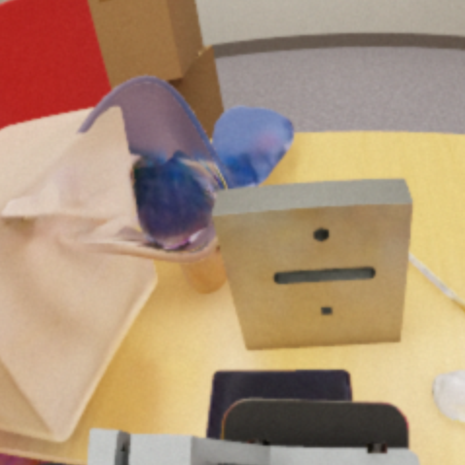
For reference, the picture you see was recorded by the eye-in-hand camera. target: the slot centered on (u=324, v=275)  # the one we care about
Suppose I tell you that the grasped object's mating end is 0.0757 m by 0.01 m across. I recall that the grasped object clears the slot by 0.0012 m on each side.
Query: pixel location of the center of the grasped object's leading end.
[281, 372]
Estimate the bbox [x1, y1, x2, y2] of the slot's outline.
[273, 266, 375, 284]
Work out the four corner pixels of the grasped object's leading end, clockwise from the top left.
[214, 368], [348, 367], [347, 376], [216, 377]
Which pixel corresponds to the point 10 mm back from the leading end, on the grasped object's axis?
[281, 387]
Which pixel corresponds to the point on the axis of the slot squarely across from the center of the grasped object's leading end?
[329, 402]
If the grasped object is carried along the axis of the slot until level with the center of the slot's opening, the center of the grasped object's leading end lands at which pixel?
[287, 244]
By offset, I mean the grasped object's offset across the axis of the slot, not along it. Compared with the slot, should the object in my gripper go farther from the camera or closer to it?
It should go farther from the camera.
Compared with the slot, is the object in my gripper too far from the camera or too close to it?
It's too close to the camera.
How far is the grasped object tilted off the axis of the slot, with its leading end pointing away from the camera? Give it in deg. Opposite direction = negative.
0
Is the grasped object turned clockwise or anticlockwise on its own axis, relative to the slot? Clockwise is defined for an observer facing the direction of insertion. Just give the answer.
Clockwise
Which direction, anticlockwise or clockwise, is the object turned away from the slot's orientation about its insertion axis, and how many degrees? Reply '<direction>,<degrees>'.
clockwise,5
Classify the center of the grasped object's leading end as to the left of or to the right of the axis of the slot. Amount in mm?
Left, 27 mm
